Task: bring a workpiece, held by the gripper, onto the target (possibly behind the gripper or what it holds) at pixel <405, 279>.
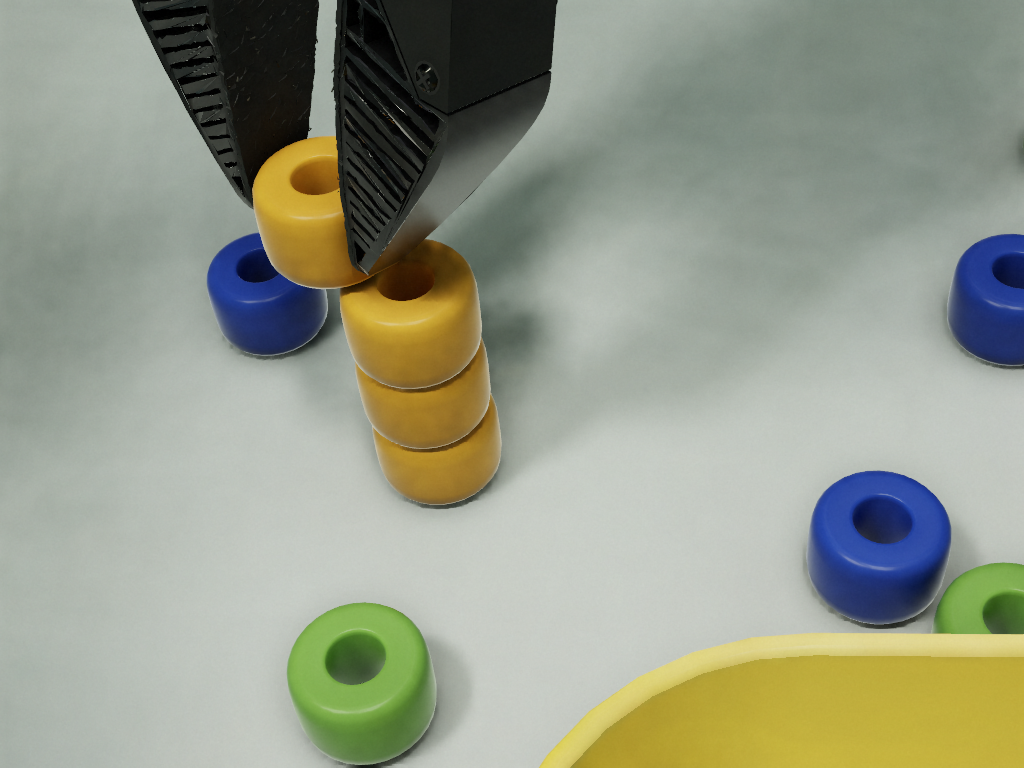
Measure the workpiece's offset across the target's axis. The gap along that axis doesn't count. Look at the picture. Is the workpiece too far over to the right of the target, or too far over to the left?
left
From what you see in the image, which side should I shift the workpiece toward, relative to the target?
The right
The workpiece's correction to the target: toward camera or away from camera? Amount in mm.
Toward camera, 12 mm.
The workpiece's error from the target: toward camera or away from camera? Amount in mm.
Away from camera, 12 mm.
